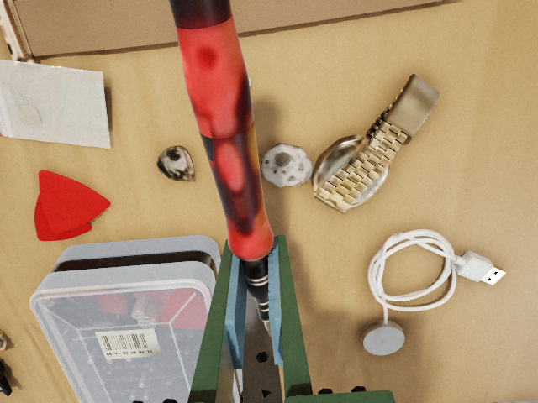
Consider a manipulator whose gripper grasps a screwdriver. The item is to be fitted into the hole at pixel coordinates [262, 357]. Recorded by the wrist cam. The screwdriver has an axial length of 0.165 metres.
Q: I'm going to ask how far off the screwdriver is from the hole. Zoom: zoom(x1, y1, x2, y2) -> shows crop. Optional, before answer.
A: zoom(210, 270, 310, 370)
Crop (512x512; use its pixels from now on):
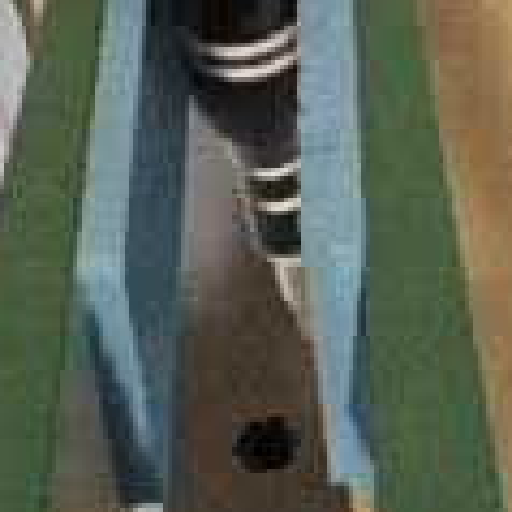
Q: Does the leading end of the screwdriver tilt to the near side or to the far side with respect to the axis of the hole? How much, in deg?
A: 11.1° to the far side
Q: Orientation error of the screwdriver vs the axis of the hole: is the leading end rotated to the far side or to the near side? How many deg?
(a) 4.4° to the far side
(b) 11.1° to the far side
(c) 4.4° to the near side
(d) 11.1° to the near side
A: b
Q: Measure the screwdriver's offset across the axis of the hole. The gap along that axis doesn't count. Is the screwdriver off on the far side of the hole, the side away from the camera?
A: Yes
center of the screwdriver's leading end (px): [315, 341]
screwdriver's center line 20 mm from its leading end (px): [289, 223]
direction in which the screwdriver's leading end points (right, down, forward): [0.12, 0.75, 0.65]
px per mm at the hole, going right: 10.5
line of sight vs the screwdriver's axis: 31.0°
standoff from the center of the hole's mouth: 8.6 mm
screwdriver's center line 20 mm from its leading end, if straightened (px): [284, 189]
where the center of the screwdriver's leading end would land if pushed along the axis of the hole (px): [327, 402]
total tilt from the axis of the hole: 11.2°
